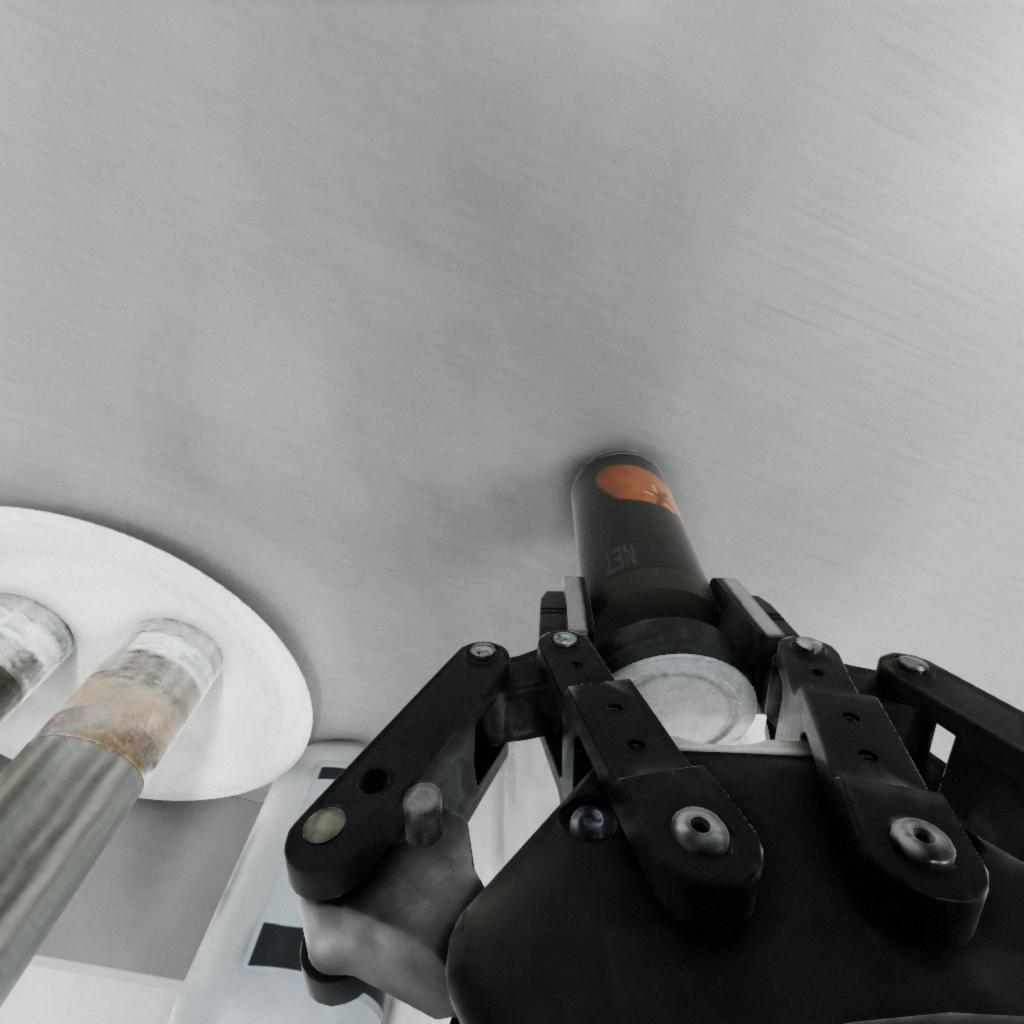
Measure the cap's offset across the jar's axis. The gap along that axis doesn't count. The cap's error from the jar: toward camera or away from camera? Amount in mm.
Toward camera, 3 mm.
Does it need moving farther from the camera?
Yes.
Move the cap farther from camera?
Yes
